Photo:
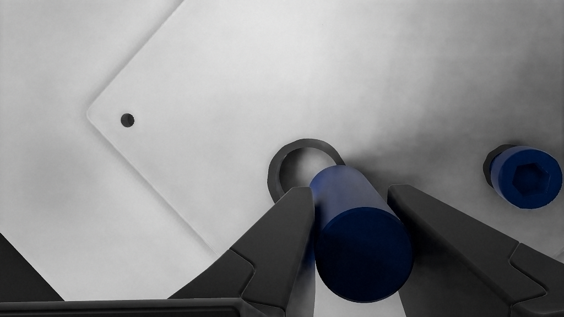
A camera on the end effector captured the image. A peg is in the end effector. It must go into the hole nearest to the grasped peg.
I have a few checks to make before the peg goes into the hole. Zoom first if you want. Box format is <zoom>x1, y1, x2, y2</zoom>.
<zoom>250, 90, 460, 300</zoom>
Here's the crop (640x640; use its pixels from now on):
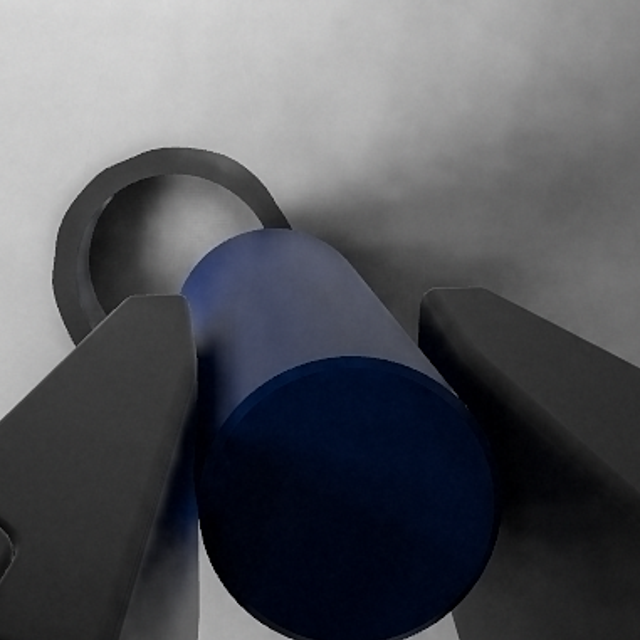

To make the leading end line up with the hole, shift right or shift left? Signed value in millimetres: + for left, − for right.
+8.4

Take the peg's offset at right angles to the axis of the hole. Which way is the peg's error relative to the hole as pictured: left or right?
Right

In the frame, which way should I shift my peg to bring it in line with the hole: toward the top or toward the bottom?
top

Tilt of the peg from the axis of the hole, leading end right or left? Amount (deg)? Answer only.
Left, 8°

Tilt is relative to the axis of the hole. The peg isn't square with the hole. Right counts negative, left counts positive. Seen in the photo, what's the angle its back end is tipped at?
-8°

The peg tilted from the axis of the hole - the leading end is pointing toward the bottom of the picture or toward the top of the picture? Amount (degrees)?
Up, 1°

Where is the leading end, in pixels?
(272, 324)

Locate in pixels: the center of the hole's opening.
(174, 275)

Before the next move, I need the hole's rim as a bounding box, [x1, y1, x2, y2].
[75, 174, 275, 374]

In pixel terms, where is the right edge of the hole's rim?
(277, 277)

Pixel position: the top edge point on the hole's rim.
(175, 173)

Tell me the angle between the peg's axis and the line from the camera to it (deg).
12°

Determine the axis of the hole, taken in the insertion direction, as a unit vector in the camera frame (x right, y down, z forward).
[0.16, -0.11, 0.98]

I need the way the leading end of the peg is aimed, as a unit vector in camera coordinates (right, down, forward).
[0.02, -0.13, 0.99]

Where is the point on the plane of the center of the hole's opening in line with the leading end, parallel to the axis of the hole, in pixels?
(274, 318)

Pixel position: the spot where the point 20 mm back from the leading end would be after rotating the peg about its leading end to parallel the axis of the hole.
(257, 375)
